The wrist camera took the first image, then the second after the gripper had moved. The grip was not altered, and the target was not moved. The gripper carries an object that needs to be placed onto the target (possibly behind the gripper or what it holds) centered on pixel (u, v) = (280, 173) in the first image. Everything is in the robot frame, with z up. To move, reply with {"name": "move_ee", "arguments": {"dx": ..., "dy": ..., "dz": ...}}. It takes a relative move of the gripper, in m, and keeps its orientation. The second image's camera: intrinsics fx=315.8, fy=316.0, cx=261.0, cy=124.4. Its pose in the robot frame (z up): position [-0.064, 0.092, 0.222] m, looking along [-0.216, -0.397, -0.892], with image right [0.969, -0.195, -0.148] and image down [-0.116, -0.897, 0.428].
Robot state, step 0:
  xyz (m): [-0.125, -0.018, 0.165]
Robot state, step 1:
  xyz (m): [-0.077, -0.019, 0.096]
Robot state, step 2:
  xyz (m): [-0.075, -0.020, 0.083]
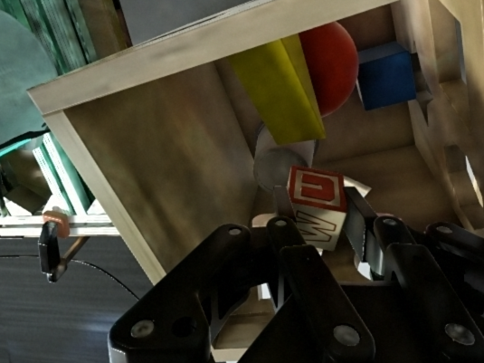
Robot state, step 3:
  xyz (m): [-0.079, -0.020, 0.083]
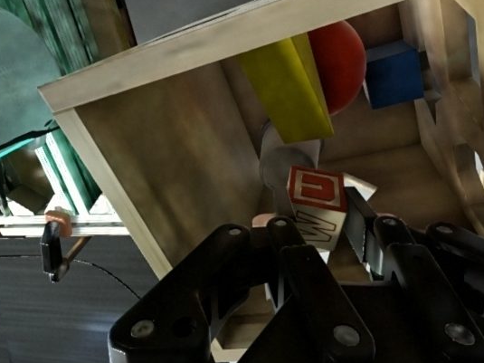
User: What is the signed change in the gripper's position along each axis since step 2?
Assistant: [-0.004, 0.000, 0.000]

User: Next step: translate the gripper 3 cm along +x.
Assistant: {"name": "move_ee", "arguments": {"dx": 0.030, "dy": 0.000, "dz": 0.000}}
